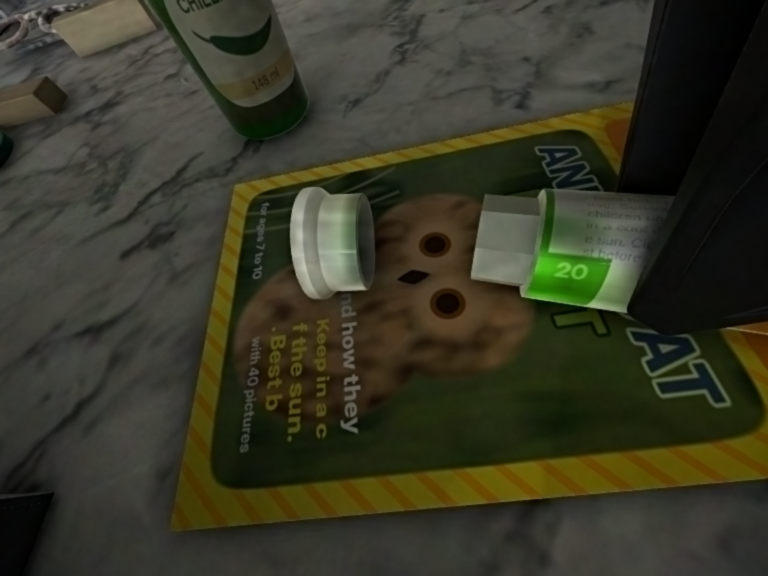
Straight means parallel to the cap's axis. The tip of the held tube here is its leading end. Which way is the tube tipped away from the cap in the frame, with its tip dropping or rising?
rising
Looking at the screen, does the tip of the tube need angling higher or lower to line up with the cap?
Lower
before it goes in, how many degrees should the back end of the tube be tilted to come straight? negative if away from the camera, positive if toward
-10°
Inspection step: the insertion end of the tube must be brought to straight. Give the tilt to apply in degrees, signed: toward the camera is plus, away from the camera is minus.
10°
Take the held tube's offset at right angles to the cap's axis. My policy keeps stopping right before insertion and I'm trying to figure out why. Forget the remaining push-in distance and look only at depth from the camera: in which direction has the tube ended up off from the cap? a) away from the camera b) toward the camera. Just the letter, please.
b
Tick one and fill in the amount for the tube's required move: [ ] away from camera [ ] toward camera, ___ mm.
Away from camera, 2 mm
